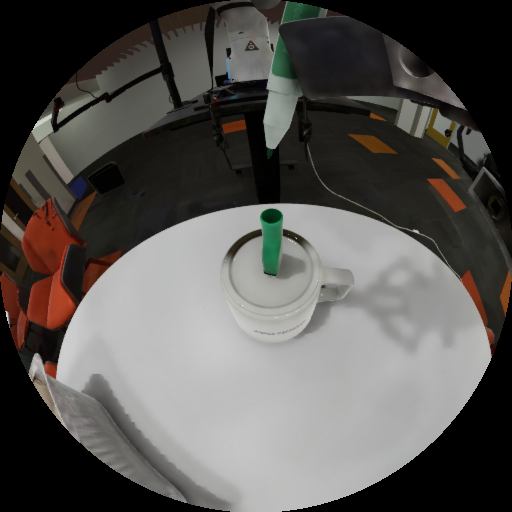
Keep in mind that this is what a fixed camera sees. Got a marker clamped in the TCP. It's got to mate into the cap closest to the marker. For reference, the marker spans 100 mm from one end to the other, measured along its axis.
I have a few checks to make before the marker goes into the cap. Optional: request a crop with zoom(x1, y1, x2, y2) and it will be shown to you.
zoom(180, 80, 340, 240)
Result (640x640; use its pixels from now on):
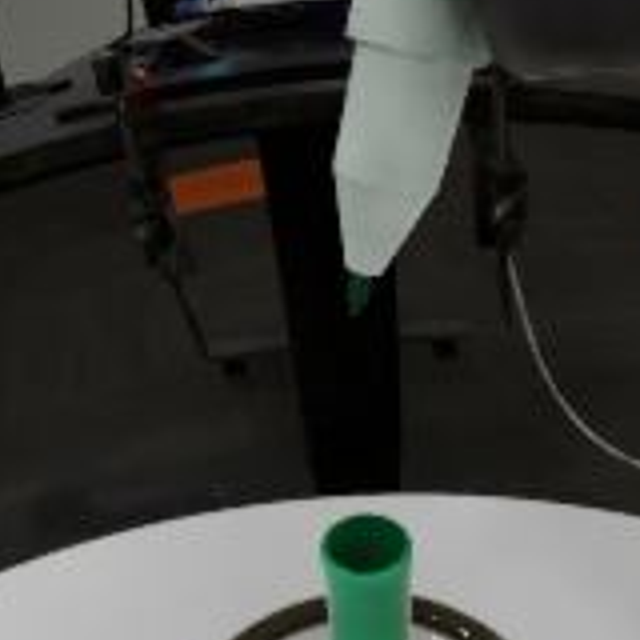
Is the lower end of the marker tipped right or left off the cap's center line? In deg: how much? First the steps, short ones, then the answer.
Lower end at (352, 317)
20 mm back along its center line: (402, 106)
If it were straight, that would be at (333, 101)
The difference has a component of 68.4 px right
At about 13.63 px/mm, that's 68.4 / 13.63 = 5.0 mm
Its back end leans asin(5.0 / 20) = 14° that way, so its lower end points left
=> 14° left
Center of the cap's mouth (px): (365, 543)
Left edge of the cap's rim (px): (325, 545)
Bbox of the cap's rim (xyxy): [326, 515, 405, 573]
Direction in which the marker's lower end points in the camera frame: [-0.15, 0.50, 0.85]
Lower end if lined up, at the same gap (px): (351, 317)
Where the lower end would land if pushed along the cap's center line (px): (367, 543)
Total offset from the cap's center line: 0.2 mm
